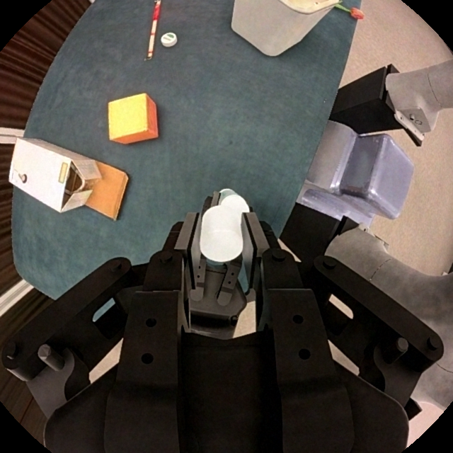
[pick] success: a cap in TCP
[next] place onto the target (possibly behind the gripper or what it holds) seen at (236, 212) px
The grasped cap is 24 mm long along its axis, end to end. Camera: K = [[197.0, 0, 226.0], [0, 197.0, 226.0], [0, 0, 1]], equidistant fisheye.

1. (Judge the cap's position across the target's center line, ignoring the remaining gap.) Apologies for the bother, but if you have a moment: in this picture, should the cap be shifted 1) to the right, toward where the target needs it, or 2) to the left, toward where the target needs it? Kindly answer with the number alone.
1
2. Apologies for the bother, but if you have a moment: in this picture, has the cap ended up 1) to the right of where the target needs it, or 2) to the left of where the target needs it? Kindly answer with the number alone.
2
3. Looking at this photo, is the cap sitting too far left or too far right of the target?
It's sitting too far left.
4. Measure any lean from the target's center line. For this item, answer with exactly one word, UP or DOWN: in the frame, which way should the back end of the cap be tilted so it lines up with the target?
UP
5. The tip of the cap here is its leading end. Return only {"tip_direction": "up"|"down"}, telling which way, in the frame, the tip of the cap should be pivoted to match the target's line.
{"tip_direction": "down"}
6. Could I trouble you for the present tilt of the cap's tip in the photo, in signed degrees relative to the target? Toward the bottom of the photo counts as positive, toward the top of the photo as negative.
-20.9°
